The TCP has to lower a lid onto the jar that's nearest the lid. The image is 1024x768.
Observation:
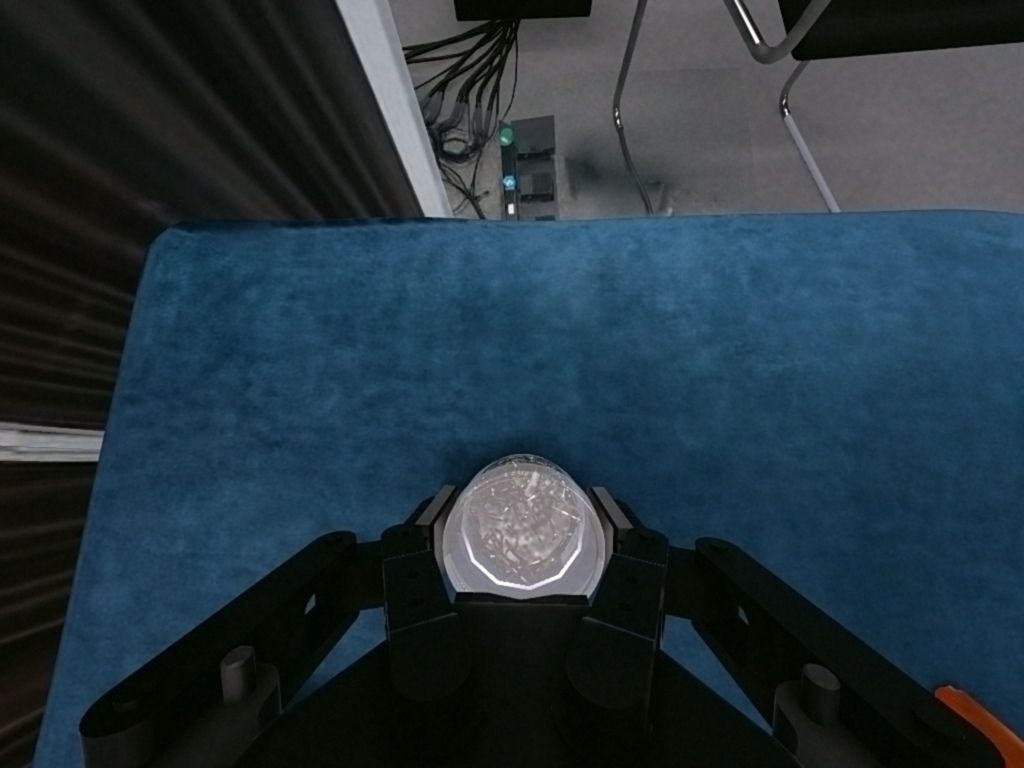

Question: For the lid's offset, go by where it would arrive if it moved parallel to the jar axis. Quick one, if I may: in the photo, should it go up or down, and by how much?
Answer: Up, 3.1 mm
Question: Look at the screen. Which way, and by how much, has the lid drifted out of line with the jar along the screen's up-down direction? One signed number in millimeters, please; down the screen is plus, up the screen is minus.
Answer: +3.1 mm
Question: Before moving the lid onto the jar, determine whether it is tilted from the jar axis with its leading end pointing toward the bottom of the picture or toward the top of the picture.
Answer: up
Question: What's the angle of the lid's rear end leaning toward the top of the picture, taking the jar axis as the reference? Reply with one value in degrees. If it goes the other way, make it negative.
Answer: -15
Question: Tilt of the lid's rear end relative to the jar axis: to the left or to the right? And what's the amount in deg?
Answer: 1° left
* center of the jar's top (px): (522, 522)
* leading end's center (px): (523, 537)
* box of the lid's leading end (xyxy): [448, 463, 599, 609]
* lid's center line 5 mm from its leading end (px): (523, 544)
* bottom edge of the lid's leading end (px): (524, 610)
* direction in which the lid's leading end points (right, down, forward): [0.05, -0.08, 1.00]
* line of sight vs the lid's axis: 28°
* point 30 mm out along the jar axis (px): (522, 541)
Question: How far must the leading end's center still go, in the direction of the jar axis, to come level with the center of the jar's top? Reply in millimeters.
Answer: Unclear from nearly end-on: about 2 to 18 mm. A look from the side would settle it.
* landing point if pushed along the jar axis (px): (523, 530)
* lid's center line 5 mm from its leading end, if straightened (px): (523, 541)
